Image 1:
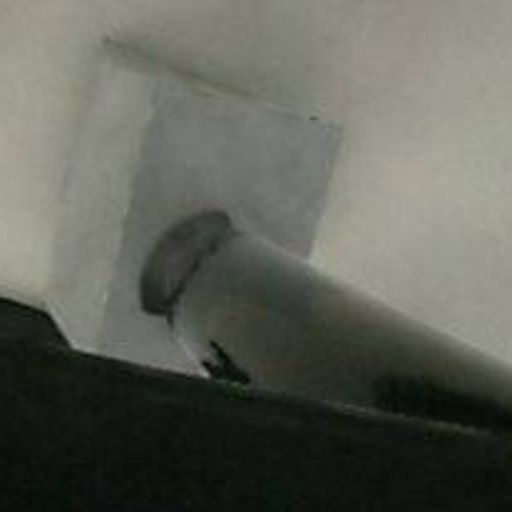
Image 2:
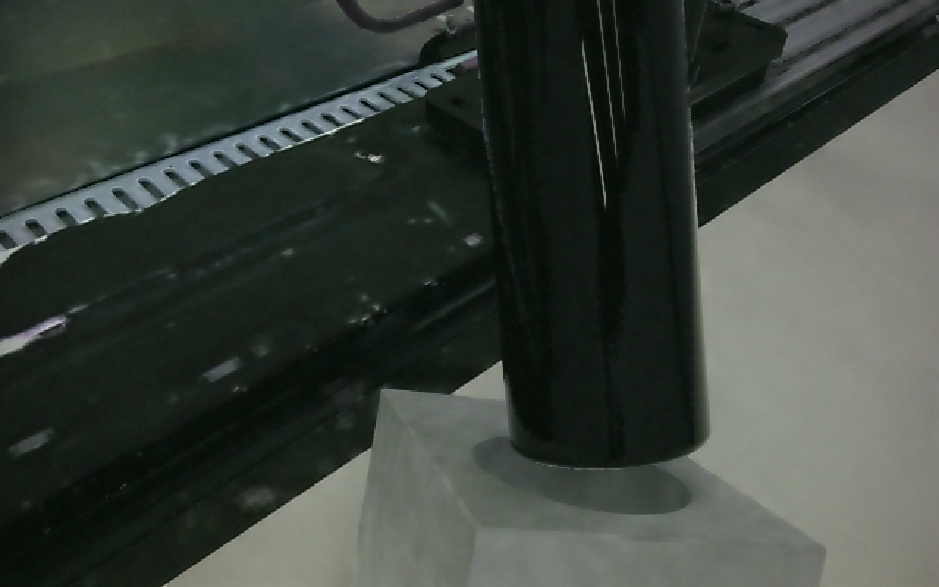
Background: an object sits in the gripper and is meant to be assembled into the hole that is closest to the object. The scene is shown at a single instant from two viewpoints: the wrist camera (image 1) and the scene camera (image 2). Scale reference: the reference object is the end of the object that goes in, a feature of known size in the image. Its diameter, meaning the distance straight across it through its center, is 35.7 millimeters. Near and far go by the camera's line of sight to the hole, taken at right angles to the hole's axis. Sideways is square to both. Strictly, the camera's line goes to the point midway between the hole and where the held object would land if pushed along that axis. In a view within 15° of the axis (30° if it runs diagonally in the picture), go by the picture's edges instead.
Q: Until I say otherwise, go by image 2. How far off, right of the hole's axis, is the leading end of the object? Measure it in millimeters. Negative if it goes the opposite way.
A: 4.1
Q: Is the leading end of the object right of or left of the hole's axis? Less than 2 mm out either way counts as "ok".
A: Right
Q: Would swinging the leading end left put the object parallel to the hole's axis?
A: Yes
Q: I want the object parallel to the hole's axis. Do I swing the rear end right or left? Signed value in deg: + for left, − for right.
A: -14.5
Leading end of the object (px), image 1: (228, 295)
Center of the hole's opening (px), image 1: (208, 280)
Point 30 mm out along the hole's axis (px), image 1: (262, 323)
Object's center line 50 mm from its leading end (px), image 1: (292, 349)
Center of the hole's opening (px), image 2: (580, 470)
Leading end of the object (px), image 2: (608, 444)
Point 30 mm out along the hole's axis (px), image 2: (610, 307)
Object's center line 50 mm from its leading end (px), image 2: (588, 162)
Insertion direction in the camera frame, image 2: [-0.17, 0.98, 0.11]
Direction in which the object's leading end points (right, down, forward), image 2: [0.08, 0.99, 0.07]
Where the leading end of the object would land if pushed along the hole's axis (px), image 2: (602, 475)
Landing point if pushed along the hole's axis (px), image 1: (218, 287)
